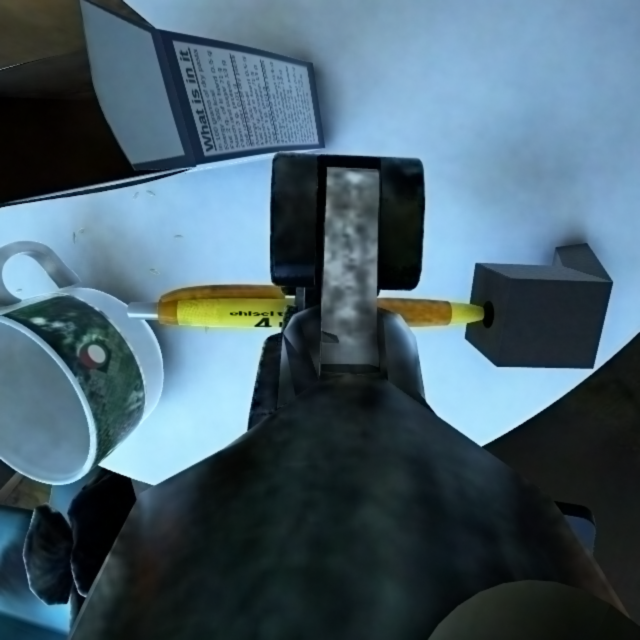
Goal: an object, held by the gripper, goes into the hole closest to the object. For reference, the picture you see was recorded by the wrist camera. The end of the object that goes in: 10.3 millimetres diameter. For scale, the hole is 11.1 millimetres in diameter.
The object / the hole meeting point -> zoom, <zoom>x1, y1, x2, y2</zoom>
<zoom>380, 240, 510, 370</zoom>
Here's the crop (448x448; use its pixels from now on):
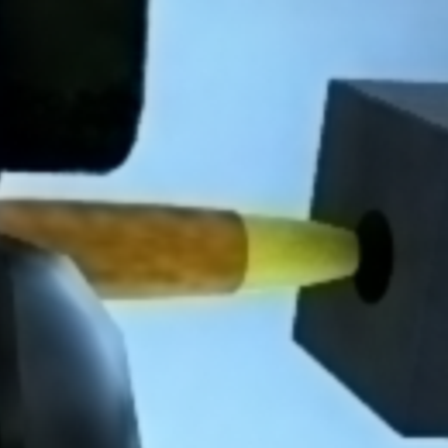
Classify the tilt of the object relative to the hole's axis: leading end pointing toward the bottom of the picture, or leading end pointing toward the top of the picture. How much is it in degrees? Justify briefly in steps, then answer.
Leading end at (354, 253)
30 mm back along its center line: (105, 252)
If it were straight, that would be at (104, 245)
The difference has a component of 6.6 px toward the bottom of the picture
At about 8.61 px/mm, that's 6.6 / 8.61 = 0.8 mm
Its rear end leans asin(0.8 / 30) = 2° that way, so its leading end points toward the top of the picture
=> 2° up
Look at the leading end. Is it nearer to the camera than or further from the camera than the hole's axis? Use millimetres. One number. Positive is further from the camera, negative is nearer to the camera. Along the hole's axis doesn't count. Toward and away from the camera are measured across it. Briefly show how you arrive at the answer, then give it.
Leading end at (354, 253), hole at (372, 256)
Gap along the axis ≈ 0.6 mm
Pushed straight in, it lands at (358, 253)
Its miss has a component of 13.5 px further from the camera
Scale that way ≈ 3.69 px/mm
Offset = 13.5 / 3.69 = 3.7 mm
=> 3.7
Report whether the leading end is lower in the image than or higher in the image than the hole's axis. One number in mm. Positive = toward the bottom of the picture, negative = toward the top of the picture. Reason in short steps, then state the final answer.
Leading end at (354, 253), hole at (372, 256)
Gap along the axis ≈ 0.6 mm
Pushed straight in, it lands at (358, 253)
Its miss has a component of 3.3 px toward the top of the picture
Scale that way ≈ 8.57 px/mm
Offset = 3.3 / 8.57 = 0.4 mm
=> -0.4
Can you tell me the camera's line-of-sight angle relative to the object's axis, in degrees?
66
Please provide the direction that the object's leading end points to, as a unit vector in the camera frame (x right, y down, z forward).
[1.00, 0.00, 0.09]
